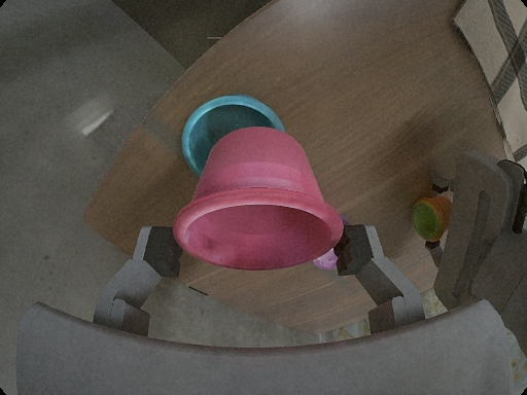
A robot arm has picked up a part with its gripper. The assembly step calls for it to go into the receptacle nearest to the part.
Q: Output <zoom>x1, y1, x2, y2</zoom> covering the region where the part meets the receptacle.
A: <zoom>140, 20, 410, 290</zoom>
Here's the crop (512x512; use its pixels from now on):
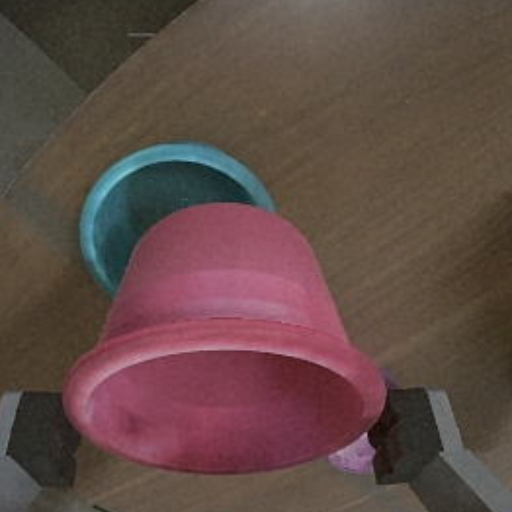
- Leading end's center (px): (222, 275)
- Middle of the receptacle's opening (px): (177, 244)
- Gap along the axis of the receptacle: 36.6 mm
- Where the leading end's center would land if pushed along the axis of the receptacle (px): (221, 221)
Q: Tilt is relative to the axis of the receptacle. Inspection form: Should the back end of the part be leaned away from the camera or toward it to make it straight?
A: The back end should be leaned 13° toward the camera.
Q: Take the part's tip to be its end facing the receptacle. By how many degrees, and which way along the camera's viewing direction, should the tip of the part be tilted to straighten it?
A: 13° away from the camera
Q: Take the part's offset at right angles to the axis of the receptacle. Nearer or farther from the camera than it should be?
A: nearer
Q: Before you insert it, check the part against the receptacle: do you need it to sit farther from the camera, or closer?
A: Farther
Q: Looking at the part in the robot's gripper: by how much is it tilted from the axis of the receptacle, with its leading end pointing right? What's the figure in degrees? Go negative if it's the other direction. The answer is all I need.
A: -1
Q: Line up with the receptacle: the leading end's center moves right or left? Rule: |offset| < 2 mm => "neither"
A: Left
